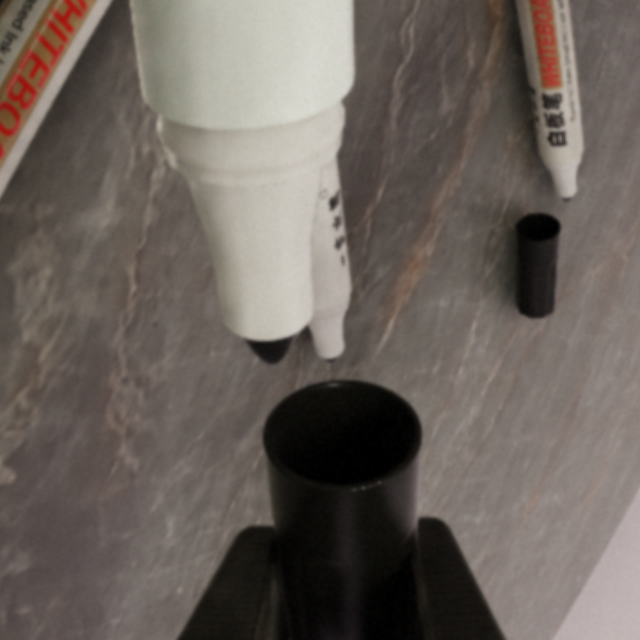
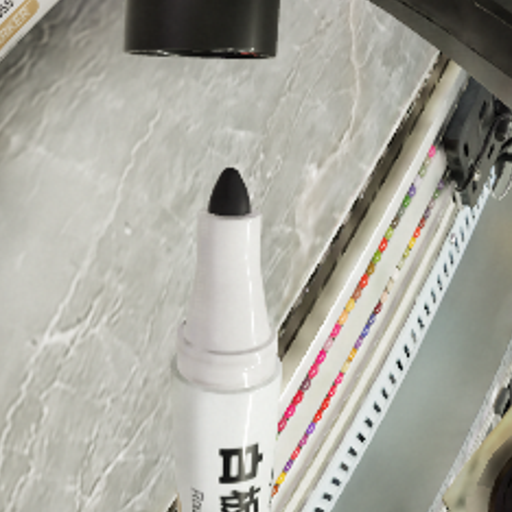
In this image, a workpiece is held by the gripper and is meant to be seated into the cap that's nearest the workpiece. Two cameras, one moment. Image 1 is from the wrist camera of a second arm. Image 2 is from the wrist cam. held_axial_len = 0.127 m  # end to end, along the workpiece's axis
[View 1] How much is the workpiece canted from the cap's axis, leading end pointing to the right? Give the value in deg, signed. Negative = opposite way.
0
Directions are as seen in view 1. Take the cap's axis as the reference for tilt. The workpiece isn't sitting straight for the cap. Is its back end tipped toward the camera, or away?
Toward
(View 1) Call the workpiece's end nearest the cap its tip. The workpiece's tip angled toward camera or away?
away
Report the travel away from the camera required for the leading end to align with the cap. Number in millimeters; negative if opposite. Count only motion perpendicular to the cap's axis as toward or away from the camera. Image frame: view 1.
3.4
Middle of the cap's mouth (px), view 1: (342, 431)
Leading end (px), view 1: (272, 360)
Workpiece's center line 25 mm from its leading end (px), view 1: (246, 63)
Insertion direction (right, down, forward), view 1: [0.03, 0.90, 0.44]
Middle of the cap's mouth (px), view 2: (199, 54)
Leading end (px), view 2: (230, 167)
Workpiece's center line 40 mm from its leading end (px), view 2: (224, 463)
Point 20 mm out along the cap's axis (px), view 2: (191, 256)
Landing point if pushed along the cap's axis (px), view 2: (236, 58)
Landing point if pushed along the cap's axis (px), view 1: (282, 461)
